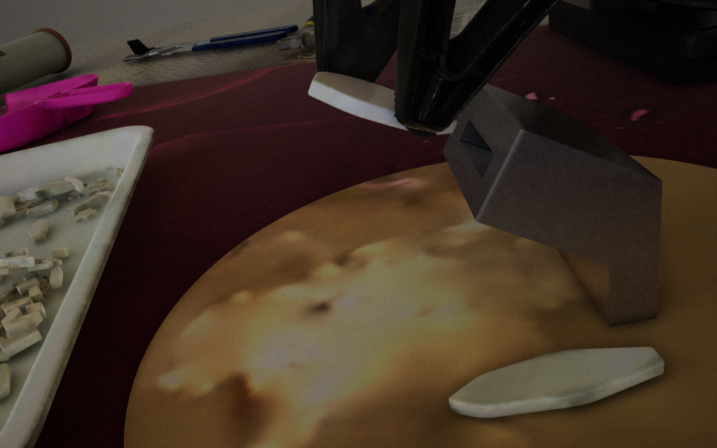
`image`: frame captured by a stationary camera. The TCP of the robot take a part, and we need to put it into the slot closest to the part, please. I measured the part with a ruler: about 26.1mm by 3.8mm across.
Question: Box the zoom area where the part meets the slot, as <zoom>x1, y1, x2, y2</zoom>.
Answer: <zoom>270, 10, 540, 280</zoom>
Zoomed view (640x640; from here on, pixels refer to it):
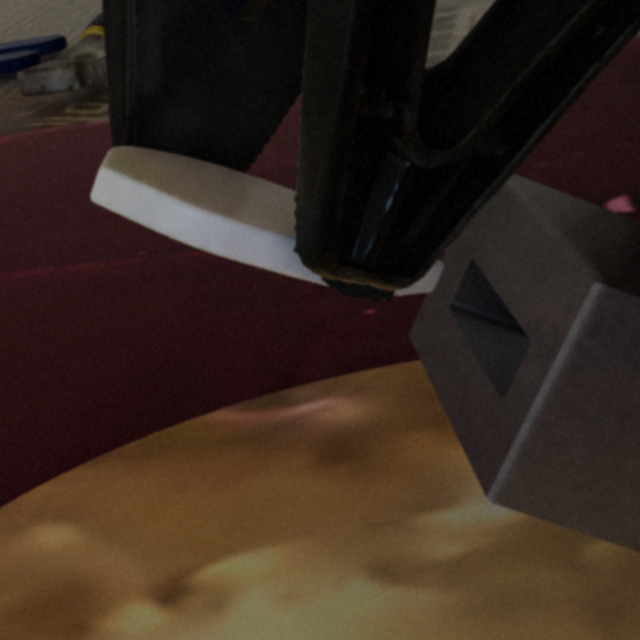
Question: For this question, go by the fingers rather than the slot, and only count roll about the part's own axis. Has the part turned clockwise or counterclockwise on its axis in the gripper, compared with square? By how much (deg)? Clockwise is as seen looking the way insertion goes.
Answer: 5° clockwise
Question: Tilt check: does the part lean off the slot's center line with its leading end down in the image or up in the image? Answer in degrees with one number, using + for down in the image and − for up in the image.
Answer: -4
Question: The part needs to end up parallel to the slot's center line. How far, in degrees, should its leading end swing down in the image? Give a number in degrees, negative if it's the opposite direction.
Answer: +4
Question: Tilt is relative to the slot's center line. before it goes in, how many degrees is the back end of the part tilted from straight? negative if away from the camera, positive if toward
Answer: +27°
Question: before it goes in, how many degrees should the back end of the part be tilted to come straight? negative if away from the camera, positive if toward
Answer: -27°
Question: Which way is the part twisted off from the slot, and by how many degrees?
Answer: Counterclockwise, 2°
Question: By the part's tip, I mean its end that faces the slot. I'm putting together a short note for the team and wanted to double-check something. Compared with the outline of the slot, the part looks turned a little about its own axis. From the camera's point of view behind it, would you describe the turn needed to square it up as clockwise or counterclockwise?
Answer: Clockwise
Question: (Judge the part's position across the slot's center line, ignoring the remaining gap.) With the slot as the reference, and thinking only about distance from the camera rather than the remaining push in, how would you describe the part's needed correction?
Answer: Closer to the camera
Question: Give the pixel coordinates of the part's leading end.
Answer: (412, 260)
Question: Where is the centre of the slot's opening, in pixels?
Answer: (485, 324)
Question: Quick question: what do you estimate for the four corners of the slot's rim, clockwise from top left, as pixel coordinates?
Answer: (471, 257), (531, 342), (502, 402), (447, 309)
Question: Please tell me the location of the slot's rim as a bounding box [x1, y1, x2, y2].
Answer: [447, 257, 531, 402]
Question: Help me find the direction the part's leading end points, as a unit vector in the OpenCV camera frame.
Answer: [0.81, 0.09, 0.58]
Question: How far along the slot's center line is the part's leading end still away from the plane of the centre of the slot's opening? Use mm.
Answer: 7.1 mm
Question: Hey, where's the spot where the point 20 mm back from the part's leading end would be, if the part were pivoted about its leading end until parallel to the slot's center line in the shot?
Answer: (242, 198)
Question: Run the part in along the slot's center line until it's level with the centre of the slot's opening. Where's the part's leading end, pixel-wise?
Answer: (471, 281)
